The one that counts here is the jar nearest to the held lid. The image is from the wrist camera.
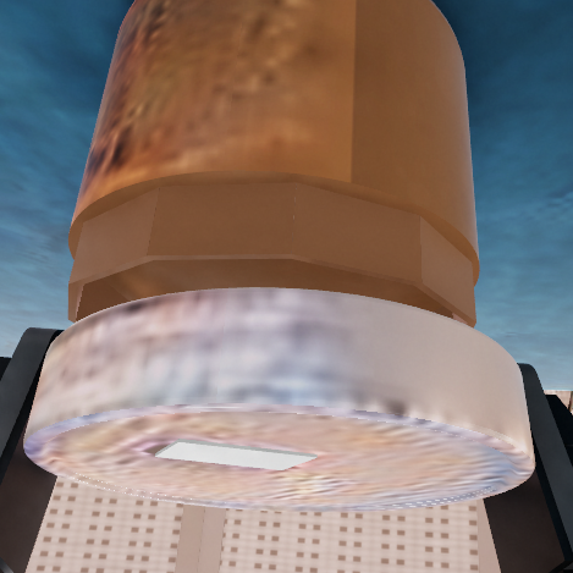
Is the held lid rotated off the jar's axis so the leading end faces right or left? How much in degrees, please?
Left, 1°
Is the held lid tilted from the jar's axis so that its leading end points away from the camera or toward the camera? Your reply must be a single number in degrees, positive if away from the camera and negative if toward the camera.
+8
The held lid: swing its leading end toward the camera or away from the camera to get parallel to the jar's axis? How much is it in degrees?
Toward, 8°
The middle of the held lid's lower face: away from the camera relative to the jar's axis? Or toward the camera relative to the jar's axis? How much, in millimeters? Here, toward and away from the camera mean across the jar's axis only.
Away, 0.6 mm
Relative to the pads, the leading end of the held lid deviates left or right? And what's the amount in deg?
0°
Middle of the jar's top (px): (271, 337)
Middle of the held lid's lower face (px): (284, 395)
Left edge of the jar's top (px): (72, 323)
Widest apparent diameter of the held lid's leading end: 474 px
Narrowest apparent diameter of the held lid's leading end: 163 px
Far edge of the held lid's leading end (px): (278, 448)
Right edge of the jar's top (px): (466, 350)
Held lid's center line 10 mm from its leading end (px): (282, 449)
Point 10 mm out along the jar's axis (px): (267, 388)
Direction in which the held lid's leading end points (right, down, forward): [0.03, -0.86, 0.52]
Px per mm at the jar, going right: 5.1
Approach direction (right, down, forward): [0.05, -0.91, 0.40]
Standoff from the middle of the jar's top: 10.9 mm
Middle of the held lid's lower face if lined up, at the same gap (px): (267, 393)
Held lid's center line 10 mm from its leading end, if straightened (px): (281, 451)
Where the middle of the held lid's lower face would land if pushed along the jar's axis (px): (288, 339)
